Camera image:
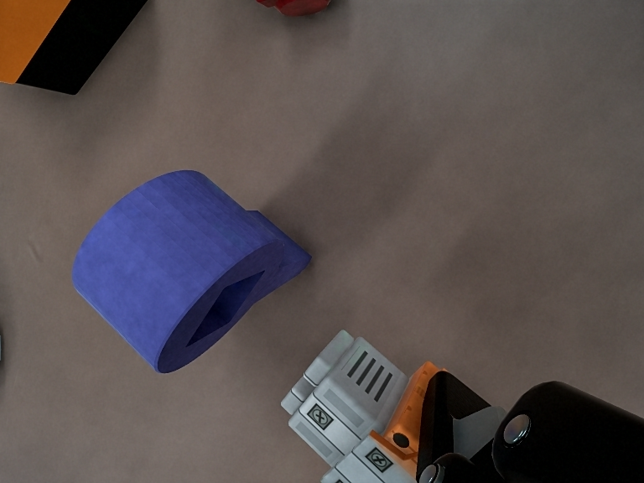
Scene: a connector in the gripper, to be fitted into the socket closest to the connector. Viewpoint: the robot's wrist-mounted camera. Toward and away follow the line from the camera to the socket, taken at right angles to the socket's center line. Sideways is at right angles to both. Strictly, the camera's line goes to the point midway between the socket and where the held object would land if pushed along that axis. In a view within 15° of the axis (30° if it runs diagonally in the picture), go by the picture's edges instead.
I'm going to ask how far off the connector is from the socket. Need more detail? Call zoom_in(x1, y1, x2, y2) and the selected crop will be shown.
zoom_in(180, 133, 530, 483)
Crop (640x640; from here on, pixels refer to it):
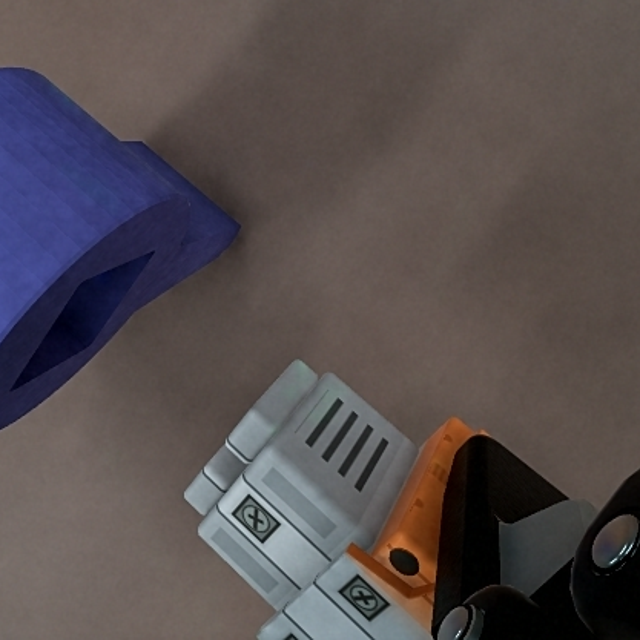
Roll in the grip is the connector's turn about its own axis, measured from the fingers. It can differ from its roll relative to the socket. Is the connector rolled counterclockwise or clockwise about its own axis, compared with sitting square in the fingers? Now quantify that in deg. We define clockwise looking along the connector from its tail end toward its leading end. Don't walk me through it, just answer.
counterclockwise, 12 deg
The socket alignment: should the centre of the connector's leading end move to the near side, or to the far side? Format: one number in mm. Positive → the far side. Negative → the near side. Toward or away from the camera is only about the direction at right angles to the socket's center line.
+3.0
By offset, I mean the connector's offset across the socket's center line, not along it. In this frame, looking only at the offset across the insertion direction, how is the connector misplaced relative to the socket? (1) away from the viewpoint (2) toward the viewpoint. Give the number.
2
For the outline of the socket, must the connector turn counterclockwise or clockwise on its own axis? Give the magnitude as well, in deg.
clockwise, 12 deg
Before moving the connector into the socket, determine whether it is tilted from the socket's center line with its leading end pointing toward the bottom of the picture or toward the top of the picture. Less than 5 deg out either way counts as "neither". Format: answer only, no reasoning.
neither
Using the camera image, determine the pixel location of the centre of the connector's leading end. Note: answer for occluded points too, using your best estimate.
(239, 425)
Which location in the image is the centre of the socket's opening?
(86, 317)
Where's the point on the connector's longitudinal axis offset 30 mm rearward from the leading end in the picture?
(397, 571)
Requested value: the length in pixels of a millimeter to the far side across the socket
1.6
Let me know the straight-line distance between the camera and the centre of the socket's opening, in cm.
12.5 cm
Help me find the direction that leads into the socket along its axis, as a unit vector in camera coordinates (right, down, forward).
[-0.75, -0.63, 0.19]
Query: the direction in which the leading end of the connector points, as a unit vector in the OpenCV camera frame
[-0.75, -0.63, 0.20]
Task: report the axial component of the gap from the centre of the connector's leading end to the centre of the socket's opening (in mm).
29.5 mm
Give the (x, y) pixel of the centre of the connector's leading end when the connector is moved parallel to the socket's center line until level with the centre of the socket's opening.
(99, 297)
